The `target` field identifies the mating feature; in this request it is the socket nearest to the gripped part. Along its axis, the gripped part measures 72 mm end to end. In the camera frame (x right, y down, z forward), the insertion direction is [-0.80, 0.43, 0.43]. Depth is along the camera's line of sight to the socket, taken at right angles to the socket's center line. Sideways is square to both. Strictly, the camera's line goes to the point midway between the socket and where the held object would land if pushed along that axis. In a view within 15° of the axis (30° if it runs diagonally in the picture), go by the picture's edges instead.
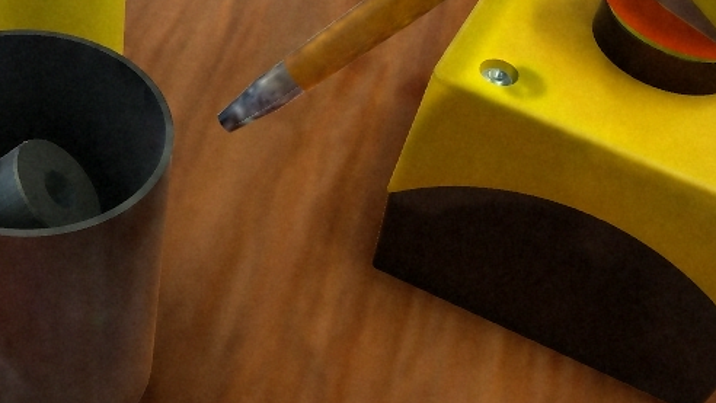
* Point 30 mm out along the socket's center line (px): (204, 96)
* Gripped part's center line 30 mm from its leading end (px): (397, 4)
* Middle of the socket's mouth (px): (60, 189)
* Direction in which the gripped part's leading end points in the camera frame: [-0.80, 0.49, 0.35]

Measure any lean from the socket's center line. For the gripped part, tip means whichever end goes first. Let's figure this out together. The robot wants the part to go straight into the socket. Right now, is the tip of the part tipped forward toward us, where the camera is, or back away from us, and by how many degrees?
Forward toward us, 5 degrees.

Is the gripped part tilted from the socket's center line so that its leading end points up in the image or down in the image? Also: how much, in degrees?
Down, 2°
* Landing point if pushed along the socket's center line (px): (66, 223)

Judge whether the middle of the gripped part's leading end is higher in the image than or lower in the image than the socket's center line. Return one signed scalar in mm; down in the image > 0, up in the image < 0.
4.9
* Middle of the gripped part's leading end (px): (224, 123)

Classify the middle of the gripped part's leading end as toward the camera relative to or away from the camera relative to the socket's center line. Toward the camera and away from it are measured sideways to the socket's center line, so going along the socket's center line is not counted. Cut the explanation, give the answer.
Toward

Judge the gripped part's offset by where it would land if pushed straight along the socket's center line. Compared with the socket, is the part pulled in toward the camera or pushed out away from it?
Pulled in
